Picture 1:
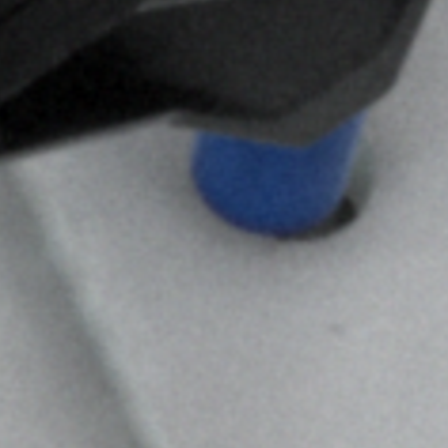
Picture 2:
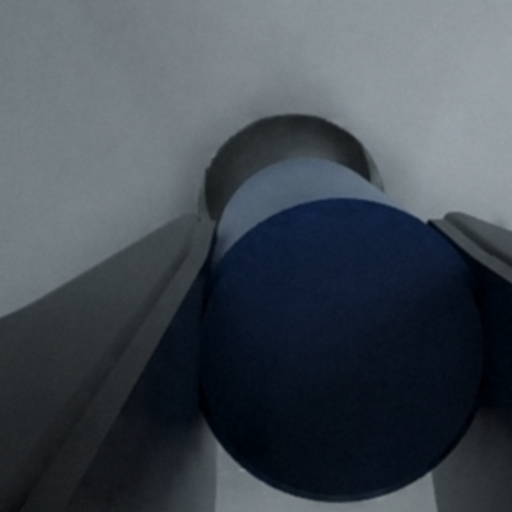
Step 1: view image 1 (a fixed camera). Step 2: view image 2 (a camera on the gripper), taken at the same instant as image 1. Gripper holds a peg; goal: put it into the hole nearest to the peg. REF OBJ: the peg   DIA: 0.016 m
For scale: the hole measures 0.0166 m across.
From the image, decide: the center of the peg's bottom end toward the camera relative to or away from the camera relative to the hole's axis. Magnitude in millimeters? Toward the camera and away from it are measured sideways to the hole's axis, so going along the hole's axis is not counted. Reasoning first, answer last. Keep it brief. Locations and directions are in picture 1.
Leading end at (268, 170), hole at (292, 167)
Gap along the axis ≈ 2.9 mm
Pushed straight in, it lands at (266, 184)
Its miss has a component of 20.8 px toward the camera
Scale that way ≈ 8.47 px/mm
Offset = 20.8 / 8.47 = 2.5 mm
So: 2.5 mm toward
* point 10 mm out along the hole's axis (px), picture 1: (300, 117)
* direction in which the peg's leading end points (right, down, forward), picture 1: [-0.10, 0.52, 0.85]
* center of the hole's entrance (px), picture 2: (292, 207)
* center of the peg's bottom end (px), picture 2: (305, 247)
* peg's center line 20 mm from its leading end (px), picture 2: (316, 276)
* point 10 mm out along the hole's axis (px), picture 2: (295, 224)
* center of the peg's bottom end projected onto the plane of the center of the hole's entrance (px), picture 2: (304, 242)
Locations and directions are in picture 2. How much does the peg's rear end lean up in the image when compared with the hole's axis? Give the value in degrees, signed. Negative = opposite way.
3
